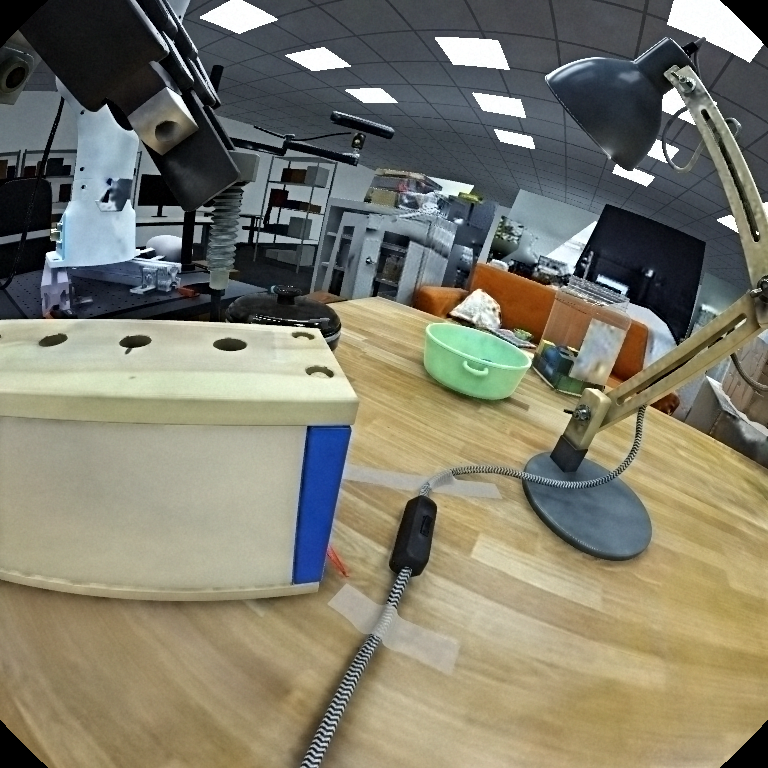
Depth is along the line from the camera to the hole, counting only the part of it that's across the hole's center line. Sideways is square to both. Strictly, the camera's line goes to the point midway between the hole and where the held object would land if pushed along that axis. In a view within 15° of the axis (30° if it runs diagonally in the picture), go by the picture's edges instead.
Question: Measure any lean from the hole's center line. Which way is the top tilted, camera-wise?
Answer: Toward the camera.
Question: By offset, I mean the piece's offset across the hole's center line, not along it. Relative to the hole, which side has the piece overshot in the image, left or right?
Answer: Left
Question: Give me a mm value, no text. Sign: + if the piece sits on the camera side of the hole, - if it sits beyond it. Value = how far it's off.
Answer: -3.3
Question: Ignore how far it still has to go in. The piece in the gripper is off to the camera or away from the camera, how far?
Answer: Away from the camera, 3.3 mm.
